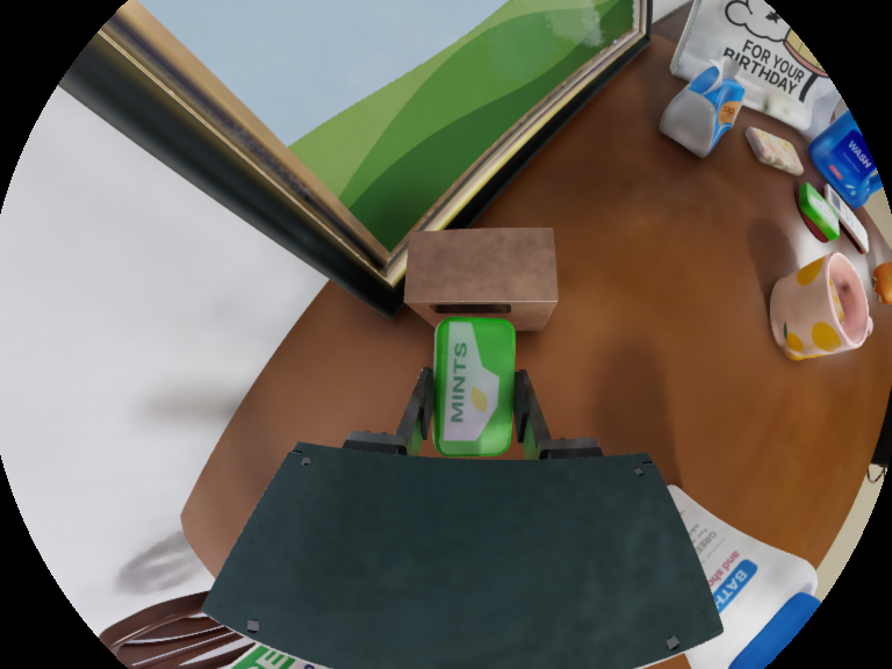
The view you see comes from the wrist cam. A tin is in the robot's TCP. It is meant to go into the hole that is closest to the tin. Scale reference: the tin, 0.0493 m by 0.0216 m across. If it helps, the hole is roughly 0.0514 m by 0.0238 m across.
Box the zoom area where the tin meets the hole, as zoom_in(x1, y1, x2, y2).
zoom_in(350, 260, 620, 530)
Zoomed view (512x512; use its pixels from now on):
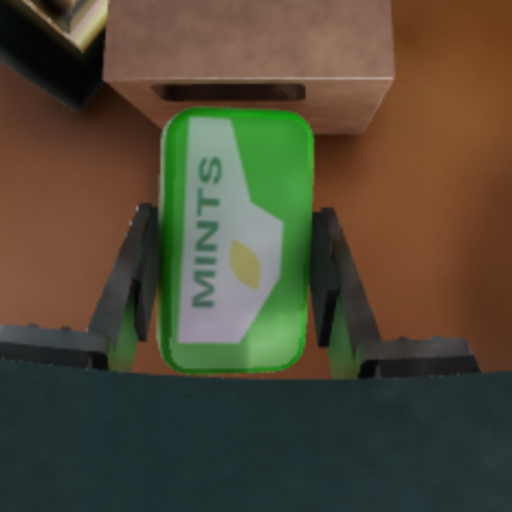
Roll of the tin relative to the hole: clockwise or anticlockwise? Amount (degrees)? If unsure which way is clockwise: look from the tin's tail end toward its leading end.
clockwise, 18°
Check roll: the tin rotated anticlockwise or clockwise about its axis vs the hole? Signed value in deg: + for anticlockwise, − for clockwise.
-18
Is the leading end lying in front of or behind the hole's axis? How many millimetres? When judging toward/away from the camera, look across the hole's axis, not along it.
Unclear from this view: probably between 10 mm in front and 3 mm behind. I'd look again from closer, or from another side.
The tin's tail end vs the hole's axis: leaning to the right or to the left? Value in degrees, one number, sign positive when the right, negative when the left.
0
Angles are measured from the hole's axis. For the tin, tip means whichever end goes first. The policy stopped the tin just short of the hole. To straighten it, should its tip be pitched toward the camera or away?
Its tip should be pitched away from the camera.
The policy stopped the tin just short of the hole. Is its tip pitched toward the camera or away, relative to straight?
Its tip is pitched toward the camera.
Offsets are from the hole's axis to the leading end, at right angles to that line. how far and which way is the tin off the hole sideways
3 mm right
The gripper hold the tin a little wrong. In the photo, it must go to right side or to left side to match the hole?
Left side
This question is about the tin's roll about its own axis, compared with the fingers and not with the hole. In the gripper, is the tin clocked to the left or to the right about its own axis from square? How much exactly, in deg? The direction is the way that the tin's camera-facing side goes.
right, 12°
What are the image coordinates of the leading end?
(237, 110)
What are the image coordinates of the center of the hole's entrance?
(229, 92)
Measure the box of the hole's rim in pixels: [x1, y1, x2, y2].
[147, 83, 305, 101]
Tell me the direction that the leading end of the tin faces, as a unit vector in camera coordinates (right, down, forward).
[0.03, -1.00, 0.04]
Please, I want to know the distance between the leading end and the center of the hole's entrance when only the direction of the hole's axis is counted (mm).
6 mm
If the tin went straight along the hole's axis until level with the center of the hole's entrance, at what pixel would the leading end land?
(237, 92)
